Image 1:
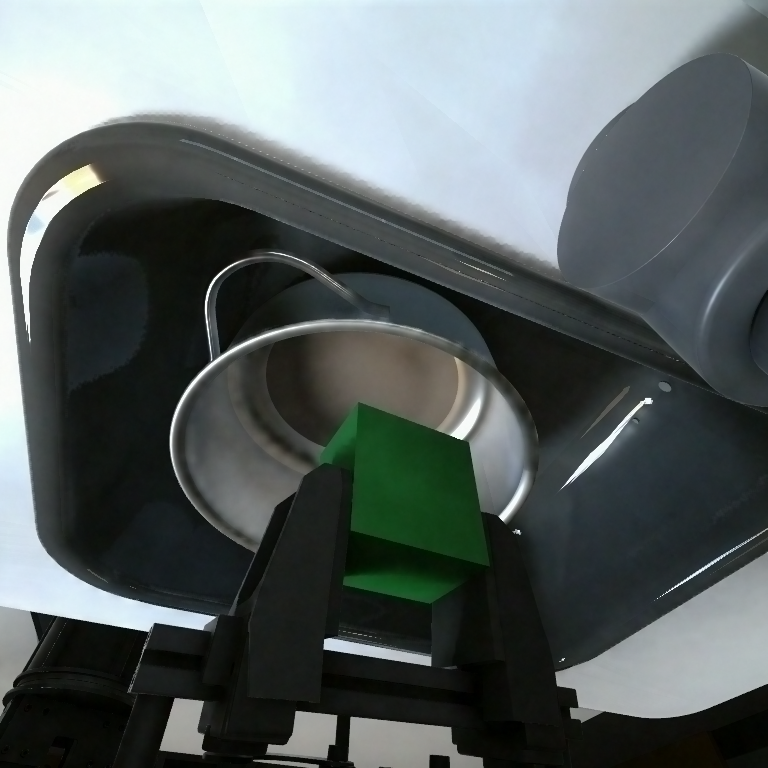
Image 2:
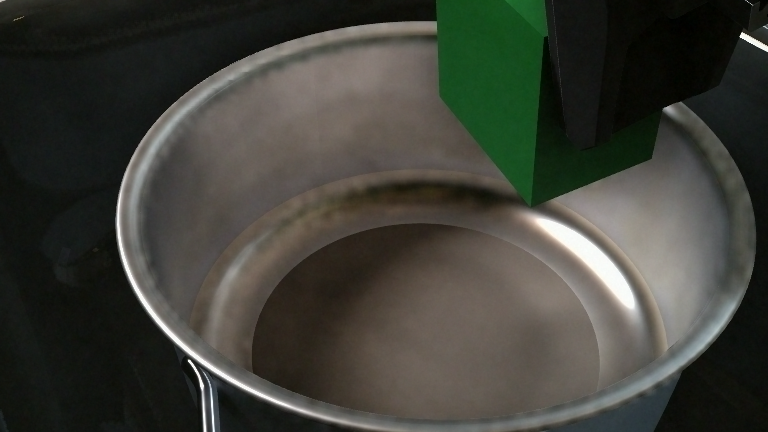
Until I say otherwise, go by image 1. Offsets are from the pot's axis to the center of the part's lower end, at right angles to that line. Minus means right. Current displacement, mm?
-12.0 mm

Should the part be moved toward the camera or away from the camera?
away from the camera

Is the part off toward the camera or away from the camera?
toward the camera

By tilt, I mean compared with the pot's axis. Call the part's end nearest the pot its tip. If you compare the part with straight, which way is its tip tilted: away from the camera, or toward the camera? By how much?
Toward the camera, 7 degrees

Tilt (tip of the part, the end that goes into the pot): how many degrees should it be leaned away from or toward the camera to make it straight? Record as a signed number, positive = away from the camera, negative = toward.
7°

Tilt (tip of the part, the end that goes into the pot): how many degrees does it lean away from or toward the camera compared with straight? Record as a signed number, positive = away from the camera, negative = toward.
-7°
